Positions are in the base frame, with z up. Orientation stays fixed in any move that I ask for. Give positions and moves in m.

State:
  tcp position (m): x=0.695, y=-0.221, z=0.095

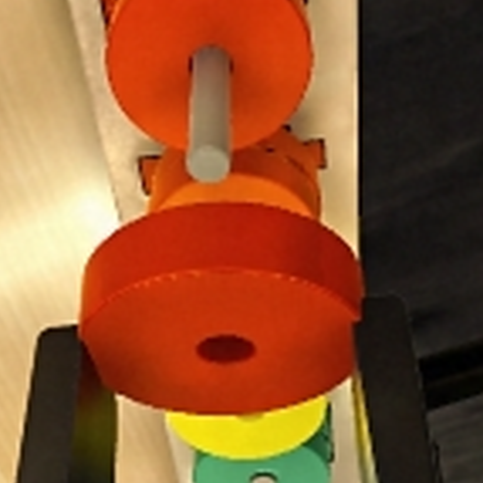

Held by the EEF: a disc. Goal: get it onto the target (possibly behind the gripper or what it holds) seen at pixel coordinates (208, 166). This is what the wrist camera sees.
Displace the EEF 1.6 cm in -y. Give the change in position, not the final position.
x=0.000, y=-0.016, z=0.000

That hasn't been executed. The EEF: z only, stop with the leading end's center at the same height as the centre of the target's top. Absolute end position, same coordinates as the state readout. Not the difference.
x=0.695, y=-0.221, z=0.067
